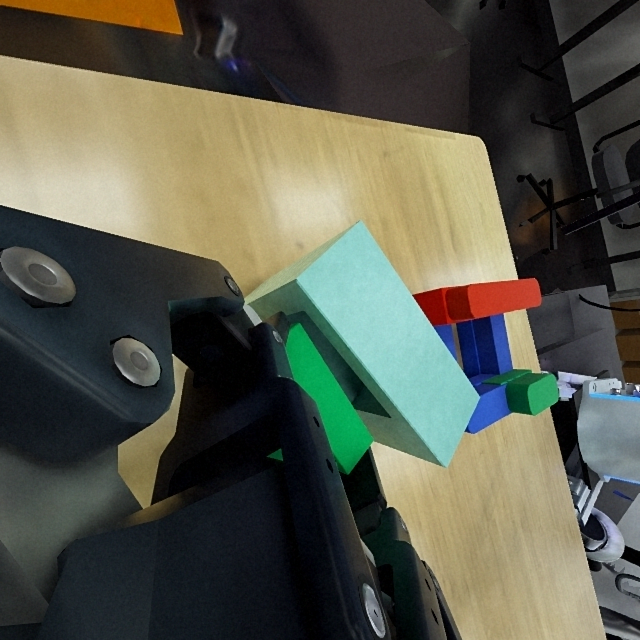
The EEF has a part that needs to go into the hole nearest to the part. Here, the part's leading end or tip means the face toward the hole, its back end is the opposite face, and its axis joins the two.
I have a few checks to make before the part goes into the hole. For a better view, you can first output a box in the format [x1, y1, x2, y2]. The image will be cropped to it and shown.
[220, 260, 440, 480]
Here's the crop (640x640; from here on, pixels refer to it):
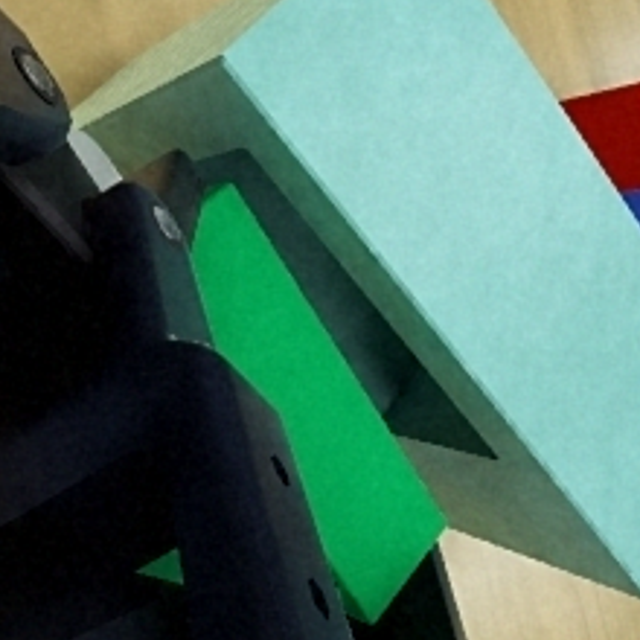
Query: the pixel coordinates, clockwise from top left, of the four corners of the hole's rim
(152, 173), (244, 146), (501, 461), (373, 429)
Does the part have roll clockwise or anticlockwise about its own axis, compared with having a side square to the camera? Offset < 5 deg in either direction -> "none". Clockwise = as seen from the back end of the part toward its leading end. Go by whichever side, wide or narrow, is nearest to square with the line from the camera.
clockwise
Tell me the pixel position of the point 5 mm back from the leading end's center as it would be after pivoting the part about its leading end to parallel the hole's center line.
(268, 382)
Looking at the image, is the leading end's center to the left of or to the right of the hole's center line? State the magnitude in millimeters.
right, 0.7 mm
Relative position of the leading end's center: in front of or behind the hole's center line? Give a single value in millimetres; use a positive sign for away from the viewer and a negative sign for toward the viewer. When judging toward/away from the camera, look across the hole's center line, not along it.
-1.9
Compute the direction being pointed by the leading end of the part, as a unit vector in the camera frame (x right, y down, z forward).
[0.66, -0.53, 0.53]
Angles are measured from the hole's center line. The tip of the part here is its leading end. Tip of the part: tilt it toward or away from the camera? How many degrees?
Toward, 6°
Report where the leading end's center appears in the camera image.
(287, 358)
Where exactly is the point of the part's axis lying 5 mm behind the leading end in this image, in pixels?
(266, 378)
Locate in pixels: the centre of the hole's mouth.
(319, 311)
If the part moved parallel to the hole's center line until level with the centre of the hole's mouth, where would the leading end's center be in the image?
(326, 311)
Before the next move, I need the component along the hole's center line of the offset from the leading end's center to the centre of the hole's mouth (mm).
10.3 mm
